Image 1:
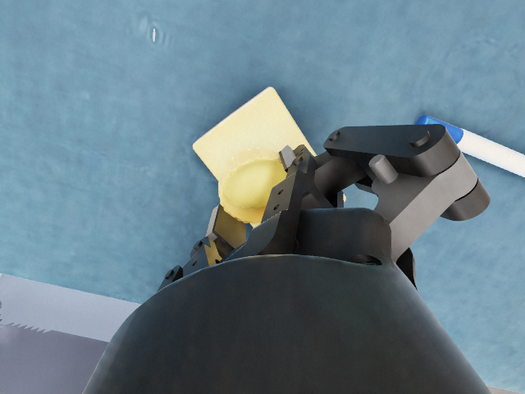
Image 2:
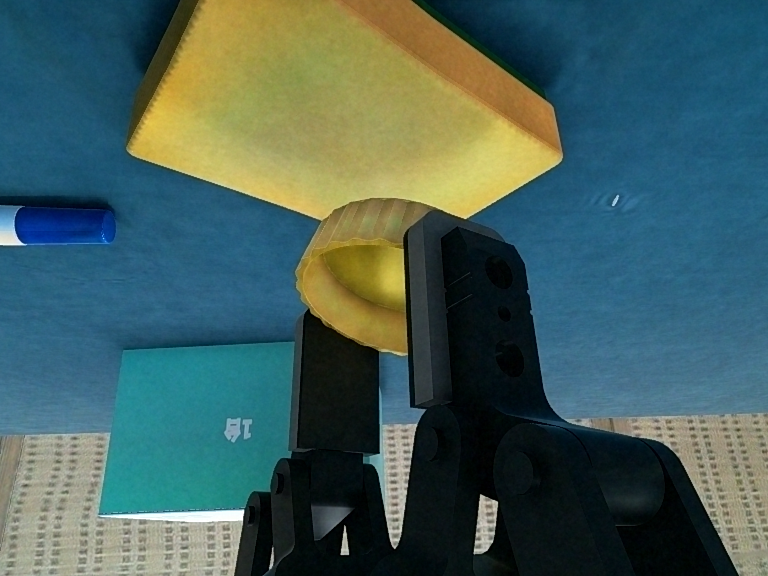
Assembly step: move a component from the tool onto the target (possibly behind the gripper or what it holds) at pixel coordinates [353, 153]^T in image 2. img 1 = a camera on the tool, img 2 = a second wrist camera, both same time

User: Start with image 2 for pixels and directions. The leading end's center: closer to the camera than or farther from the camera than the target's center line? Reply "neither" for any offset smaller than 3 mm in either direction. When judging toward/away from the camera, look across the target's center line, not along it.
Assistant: farther
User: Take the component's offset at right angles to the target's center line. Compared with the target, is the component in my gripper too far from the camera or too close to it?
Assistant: It's too far from the camera.
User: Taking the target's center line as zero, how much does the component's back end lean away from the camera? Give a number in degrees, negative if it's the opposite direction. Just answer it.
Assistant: -11.5
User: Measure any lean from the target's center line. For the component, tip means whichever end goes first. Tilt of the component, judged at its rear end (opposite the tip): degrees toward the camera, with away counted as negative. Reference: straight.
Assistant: 11.5°
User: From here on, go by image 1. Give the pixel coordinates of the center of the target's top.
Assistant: (270, 176)
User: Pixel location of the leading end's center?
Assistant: (255, 180)
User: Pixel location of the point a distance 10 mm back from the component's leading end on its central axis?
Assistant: (259, 189)
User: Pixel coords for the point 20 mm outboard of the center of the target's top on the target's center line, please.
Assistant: (272, 186)
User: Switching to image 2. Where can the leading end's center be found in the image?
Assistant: (404, 259)
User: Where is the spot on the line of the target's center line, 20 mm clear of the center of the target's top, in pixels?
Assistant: (353, 218)
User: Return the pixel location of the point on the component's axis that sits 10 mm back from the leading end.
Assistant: (395, 291)
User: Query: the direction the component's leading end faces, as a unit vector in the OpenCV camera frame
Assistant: [0.23, -0.79, 0.56]
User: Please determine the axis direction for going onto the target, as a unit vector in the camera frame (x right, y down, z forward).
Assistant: [-0.03, -0.91, 0.41]
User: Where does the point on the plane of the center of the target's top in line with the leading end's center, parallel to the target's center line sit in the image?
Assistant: (399, 161)
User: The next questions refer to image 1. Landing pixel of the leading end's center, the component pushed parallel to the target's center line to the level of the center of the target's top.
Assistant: (255, 166)
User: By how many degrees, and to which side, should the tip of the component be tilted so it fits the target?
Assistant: 10.2° to the right
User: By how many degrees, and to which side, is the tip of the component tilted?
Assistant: 10.2° to the left
